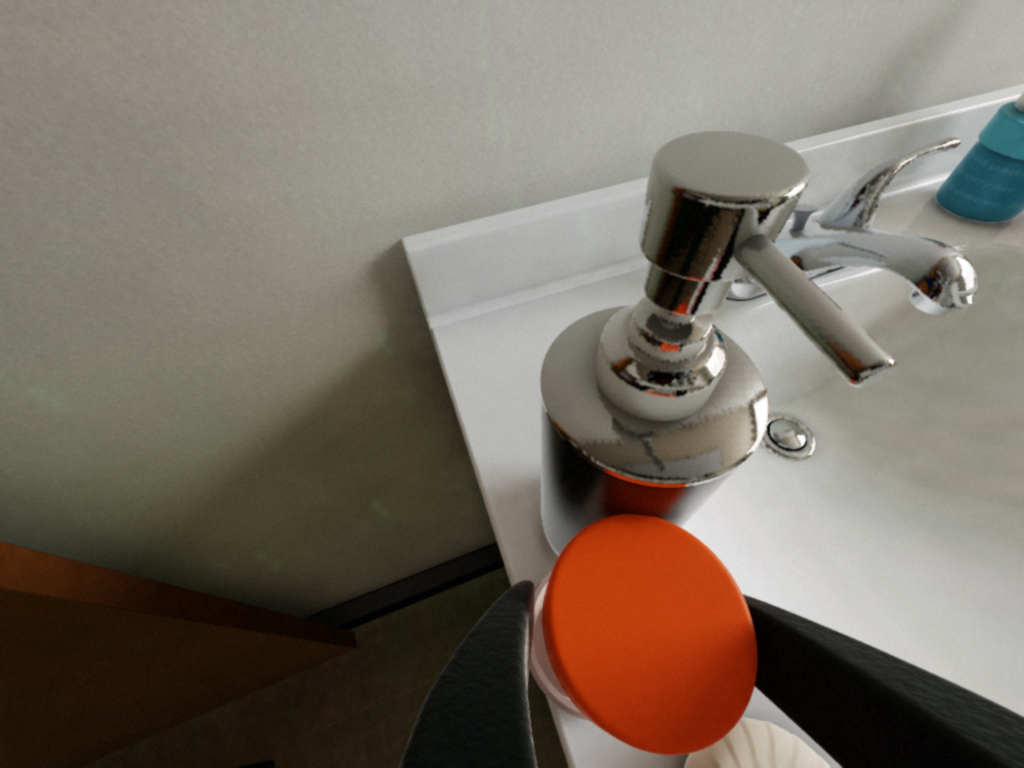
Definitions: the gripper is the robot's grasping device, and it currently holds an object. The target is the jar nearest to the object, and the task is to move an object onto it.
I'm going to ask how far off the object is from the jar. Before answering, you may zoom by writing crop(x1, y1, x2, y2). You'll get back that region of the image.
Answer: crop(400, 398, 770, 768)
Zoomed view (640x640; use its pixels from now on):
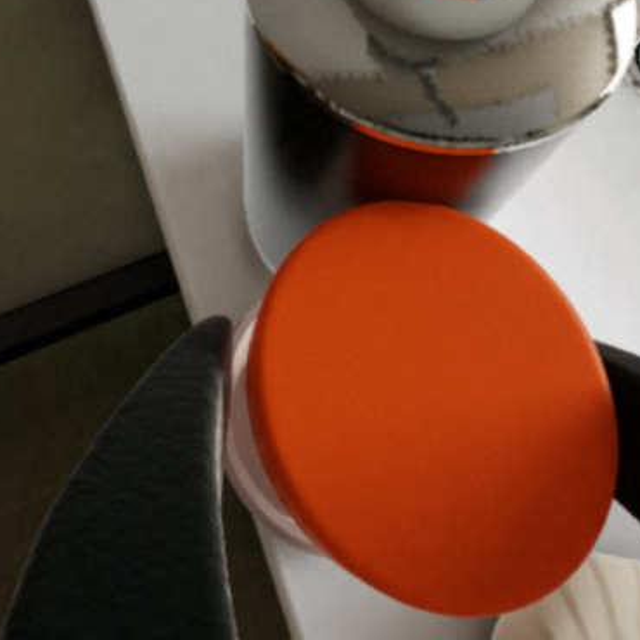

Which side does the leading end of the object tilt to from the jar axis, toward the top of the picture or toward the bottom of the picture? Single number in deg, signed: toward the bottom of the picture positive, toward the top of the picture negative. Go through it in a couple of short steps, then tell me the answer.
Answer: Leading end at (404, 388)
10 mm back along its center line: (419, 382)
If it were straight, that would be at (415, 381)
The difference has a component of 0.5 px toward the bottom of the picture
At about 7.22 px/mm, that's 0.5 / 7.22 = 0.1 mm
Its rear end leans asin(0.1 / 10) = 1° that way, so its leading end points toward the top of the picture
Final answer: -1

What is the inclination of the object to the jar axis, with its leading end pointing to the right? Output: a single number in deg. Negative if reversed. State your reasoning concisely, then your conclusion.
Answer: Leading end at (404, 388)
10 mm back along its center line: (419, 382)
If it were straight, that would be at (415, 381)
The difference has a component of 3.5 px to the right
At about 6.26 px/mm, that's 3.5 / 6.26 = 0.6 mm
Its rear end leans asin(0.6 / 10) = 3° that way, so its leading end points to the left
Final answer: -3

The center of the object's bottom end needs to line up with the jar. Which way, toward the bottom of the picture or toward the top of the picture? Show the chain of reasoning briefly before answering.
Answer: Leading end at (404, 388), jar at (334, 401)
Gap along the axis ≈ 35.9 mm
Pushed straight on, it lands at (373, 407)
Its miss has a component of 6.4 px toward the bottom of the picture
Scale that way ≈ 5.46 px/mm
Offset = 6.4 / 5.46 = 1.2 mm
Final answer: Up

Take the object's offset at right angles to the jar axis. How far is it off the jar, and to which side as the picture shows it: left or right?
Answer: 8.1 mm to the right

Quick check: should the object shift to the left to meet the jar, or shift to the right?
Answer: It should shift to the left.

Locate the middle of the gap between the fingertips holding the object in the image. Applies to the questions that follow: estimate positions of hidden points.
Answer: (383, 361)

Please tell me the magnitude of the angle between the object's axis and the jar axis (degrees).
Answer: 3
